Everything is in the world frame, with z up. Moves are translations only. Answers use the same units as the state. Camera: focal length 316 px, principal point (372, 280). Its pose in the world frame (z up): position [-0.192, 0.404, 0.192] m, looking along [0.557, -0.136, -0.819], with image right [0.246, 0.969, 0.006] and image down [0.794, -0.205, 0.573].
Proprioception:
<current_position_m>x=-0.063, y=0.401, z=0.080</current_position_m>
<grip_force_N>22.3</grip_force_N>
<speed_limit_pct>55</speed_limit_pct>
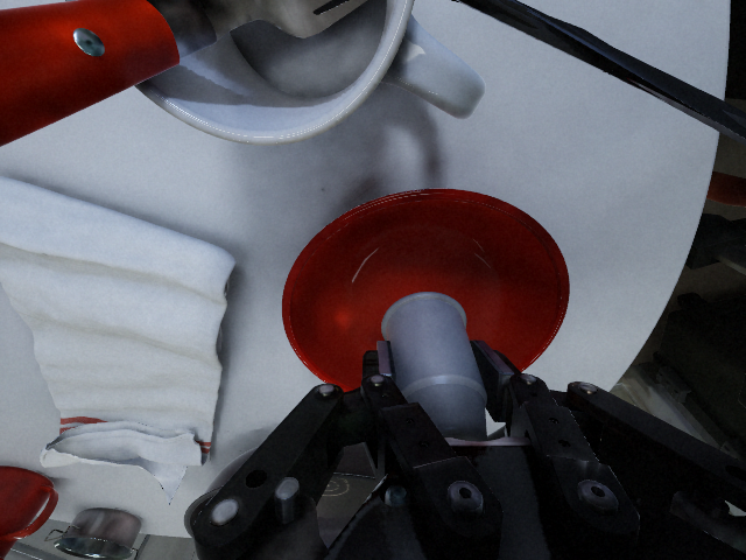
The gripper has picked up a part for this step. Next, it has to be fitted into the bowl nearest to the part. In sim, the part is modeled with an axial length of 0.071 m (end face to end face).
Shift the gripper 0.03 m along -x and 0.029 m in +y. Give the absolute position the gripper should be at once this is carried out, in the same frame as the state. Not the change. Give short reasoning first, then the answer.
Now at x=-0.063, y=0.401, z=0.080
Move by x=-0.030, y=0.029, z=0.000
x: -0.063 - 0.030 = -0.093
y: 0.401 + 0.029 = 0.430
z: 0.080 + 0.000 = 0.080
=> x=-0.093, y=0.430, z=0.080
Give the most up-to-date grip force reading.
22.3 N
